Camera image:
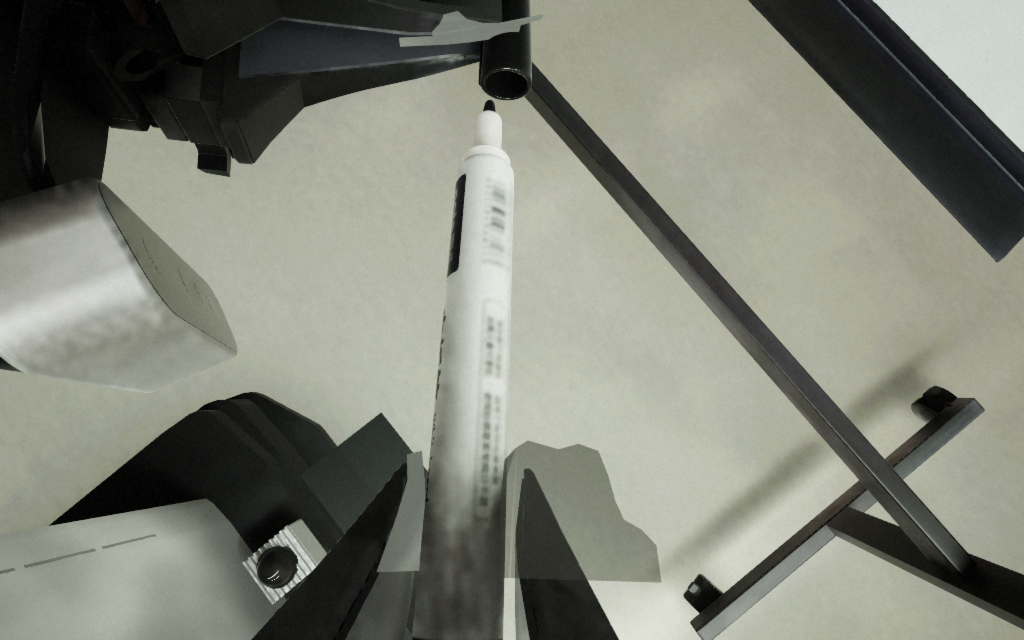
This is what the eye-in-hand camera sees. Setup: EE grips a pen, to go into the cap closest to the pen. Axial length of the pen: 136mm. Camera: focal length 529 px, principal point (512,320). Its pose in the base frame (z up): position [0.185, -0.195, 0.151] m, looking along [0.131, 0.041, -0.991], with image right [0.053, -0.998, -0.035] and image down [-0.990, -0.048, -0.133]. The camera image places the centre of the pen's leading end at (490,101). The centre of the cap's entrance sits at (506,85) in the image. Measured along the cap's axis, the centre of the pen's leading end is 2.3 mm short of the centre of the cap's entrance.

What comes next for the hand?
Tilt the pen's back end 15 deg away from the camera, pivoting on its leading end. Move the pen 4.4 mm right and 4.1 mm towards the camera. Then guide it straight in.
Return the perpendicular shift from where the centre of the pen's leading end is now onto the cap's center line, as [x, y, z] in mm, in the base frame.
[0.4, -4.7, 3.7]
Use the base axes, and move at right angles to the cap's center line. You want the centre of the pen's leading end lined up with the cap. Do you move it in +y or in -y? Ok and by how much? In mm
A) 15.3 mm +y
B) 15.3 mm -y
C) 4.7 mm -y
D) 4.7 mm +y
C
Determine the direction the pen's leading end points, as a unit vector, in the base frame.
[0.95, 0.04, -0.32]
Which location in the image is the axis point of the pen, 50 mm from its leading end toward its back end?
(481,248)
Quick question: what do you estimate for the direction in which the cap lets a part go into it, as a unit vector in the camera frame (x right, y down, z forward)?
[0.02, -0.98, 0.19]
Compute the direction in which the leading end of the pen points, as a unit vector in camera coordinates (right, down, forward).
[0.02, -0.90, 0.44]
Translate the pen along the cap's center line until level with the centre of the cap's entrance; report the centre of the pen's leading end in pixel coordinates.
(490,93)
